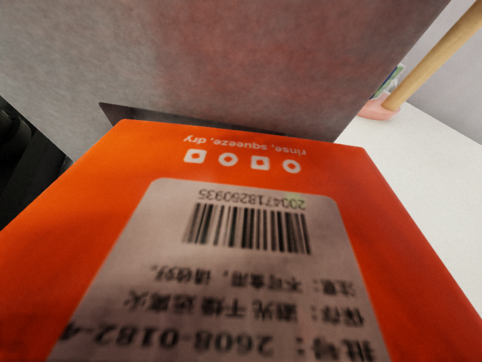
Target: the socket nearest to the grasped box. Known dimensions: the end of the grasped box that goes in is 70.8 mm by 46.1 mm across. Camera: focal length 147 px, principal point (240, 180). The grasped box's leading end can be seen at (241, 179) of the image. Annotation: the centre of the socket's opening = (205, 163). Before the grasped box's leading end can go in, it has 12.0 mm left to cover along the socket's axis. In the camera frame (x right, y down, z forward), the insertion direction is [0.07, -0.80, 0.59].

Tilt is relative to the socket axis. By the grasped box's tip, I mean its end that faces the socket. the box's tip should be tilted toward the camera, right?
yes
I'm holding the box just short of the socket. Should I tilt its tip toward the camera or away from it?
Toward the camera.
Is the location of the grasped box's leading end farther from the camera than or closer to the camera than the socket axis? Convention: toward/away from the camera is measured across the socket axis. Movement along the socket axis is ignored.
closer
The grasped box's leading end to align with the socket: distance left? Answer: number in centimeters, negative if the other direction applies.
1.68
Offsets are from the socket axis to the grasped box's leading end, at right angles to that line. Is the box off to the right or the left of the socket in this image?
The right
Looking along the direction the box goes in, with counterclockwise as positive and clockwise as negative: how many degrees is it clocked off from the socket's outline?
2.4°
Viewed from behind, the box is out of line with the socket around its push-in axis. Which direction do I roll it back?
Clockwise
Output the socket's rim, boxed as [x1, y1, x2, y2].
[96, 100, 299, 197]
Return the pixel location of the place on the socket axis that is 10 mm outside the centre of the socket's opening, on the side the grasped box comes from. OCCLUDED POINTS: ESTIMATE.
(201, 179)
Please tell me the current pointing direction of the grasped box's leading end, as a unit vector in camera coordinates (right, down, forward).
[0.06, -0.78, 0.62]
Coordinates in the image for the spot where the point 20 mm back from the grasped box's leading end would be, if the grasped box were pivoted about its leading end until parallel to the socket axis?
(238, 228)
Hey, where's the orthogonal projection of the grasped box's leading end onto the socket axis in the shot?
(200, 183)
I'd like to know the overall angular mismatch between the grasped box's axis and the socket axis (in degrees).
1.6
